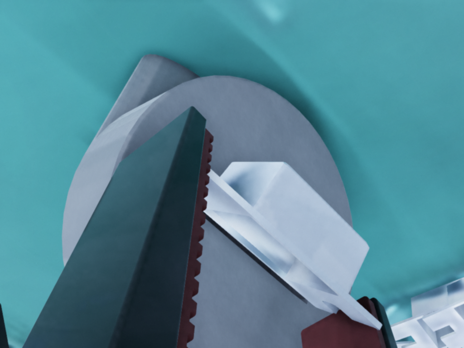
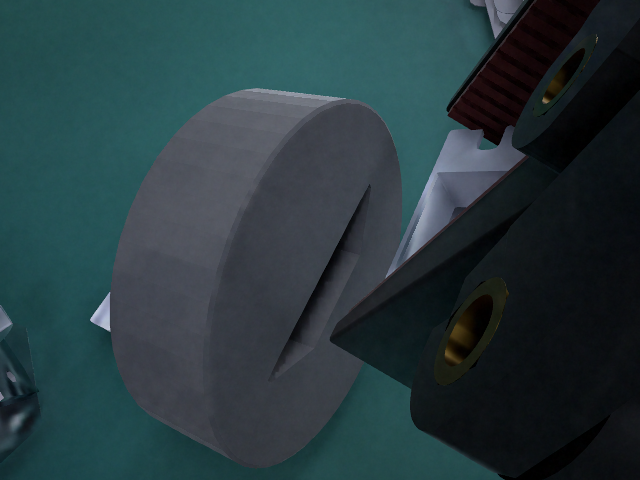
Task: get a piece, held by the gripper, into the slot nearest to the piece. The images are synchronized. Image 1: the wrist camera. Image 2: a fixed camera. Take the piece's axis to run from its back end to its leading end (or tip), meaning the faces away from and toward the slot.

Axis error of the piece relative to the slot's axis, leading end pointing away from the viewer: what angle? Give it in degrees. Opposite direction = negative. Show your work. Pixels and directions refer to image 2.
Leading end at (419, 237)
10 mm back along its center line: (456, 241)
If it were straight, that would be at (458, 246)
The difference has a component of 1.9 px toward the viewer
At about 1.02 px/mm, that's 1.9 / 1.02 = 1.9 mm
Its back end leans asin(1.9 / 10) = 11° that way, so its leading end points away from the viewer
Answer: 11
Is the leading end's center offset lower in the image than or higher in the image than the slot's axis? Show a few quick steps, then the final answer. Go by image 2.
Leading end at (419, 237), slot at (330, 286)
Gap along the axis ≈ 21.5 mm
Pushed straight in, it lands at (344, 219)
Its miss has a component of 68.6 px toward the top of the picture
Scale that way ≈ 3.66 px/mm
Offset = 68.6 / 3.66 = 18.7 mm
Answer: Higher
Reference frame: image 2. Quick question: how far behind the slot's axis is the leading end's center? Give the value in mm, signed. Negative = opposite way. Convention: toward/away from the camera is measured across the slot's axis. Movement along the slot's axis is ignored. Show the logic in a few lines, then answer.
Image 2: leading end at (419, 237), slot at (330, 286)
Image 1: leading end at (255, 223), slot at (254, 230)
Let g be the gap along the axis, d the offset away from image 2's camera, and s the offset downward in image 2
s ≈ -18.7 mm
In image 2 it looks 17.6 mm out along the axis: 0.91 g + 0.42 d + 0.03 s = 17.6
In image 1 it looks -1.9 mm across the axis (down is positive): -0.96 d + 0.26 s = -1.9
Solving: g = 21.4 mm, d = -3.1 mm
Answer: -3.1
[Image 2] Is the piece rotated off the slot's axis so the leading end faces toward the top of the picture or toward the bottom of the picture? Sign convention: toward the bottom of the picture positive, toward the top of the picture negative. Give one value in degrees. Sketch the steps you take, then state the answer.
Leading end at (419, 237)
10 mm back along its center line: (456, 241)
If it were straight, that would be at (458, 246)
The difference has a component of 4.5 px toward the top of the picture
At about 4.13 px/mm, that's 4.5 / 4.13 = 1.1 mm
Its back end leans asin(1.1 / 10) = 6° that way, so its leading end points toward the bottom of the picture
Answer: 6
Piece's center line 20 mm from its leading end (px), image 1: (305, 227)
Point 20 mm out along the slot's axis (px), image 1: (301, 223)
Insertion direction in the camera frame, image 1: [-0.64, 0.18, 0.75]
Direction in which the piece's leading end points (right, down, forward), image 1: [-0.53, 0.02, 0.85]
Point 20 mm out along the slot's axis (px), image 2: (398, 307)
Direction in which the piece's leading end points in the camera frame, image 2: [-0.79, -0.09, 0.61]
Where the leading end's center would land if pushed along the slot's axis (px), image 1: (205, 231)
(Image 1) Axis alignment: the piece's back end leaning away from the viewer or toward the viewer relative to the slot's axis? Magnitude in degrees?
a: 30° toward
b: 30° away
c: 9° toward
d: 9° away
c
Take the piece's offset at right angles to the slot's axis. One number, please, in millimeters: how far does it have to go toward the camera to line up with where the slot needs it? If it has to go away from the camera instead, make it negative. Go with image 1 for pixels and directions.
-18.9 mm
